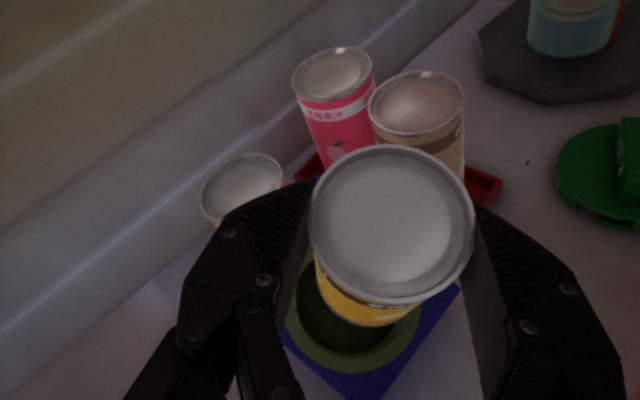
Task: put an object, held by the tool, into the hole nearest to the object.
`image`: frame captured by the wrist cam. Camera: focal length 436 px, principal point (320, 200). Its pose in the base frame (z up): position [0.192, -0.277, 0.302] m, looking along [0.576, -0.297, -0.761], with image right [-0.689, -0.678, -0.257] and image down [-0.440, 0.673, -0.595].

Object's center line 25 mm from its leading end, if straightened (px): (376, 268)
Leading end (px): (369, 271)
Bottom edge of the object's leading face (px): (371, 327)
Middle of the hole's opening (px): (351, 298)

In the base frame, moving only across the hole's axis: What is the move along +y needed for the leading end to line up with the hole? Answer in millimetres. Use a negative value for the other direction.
17.8

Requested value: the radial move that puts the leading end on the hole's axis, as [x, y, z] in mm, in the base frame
[-1.6, 17.8, -3.7]
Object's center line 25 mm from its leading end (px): (373, 261)

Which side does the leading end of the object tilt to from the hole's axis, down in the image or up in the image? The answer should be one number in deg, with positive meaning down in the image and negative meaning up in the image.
9
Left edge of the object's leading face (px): (315, 271)
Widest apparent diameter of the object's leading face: 110 px
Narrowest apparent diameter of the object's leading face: 105 px

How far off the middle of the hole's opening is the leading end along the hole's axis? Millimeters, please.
Can't tell exactly when looking along the axis: probably 0 to 17 mm. A look from the side would settle it.
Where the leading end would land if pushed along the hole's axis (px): (368, 271)
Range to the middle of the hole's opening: 25.5 cm

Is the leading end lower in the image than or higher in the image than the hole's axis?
Higher

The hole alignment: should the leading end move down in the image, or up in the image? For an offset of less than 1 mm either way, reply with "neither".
Down
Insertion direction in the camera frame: [-0.02, 0.21, 0.98]

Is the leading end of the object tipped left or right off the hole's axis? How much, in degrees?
3° right

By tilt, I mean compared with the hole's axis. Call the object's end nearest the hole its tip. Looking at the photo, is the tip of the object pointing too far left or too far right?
It's pointing too far right.
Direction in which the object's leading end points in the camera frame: [0.02, 0.36, 0.93]

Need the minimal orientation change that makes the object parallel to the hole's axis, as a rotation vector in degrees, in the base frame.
[-5, -8, -1]
